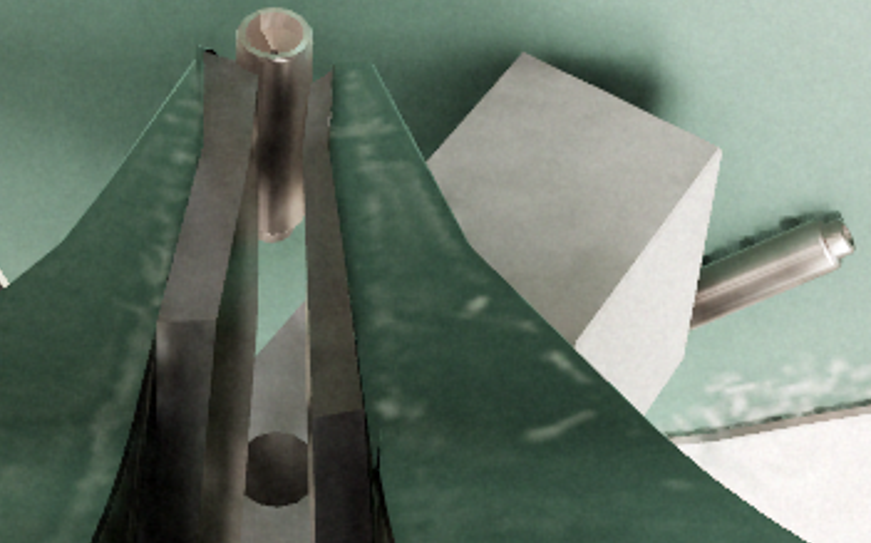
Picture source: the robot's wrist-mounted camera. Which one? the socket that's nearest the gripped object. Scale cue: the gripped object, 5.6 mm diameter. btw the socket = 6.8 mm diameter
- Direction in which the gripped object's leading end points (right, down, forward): [-0.01, 0.79, 0.61]
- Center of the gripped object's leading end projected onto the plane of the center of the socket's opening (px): (273, 372)
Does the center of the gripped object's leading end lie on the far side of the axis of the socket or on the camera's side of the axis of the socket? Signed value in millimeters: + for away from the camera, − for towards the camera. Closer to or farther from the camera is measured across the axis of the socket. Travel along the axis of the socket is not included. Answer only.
+9.0
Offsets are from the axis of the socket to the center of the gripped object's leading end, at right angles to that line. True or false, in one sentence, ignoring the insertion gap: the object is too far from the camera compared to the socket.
True, it is too far from the camera.
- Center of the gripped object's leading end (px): (270, 226)
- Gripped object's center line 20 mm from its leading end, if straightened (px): (268, 42)
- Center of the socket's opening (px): (276, 469)
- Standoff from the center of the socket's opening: 18.7 mm
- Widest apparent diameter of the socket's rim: 84 px
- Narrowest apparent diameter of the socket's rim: 74 px
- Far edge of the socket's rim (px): (275, 431)
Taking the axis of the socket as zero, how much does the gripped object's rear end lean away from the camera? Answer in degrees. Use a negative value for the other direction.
0.0
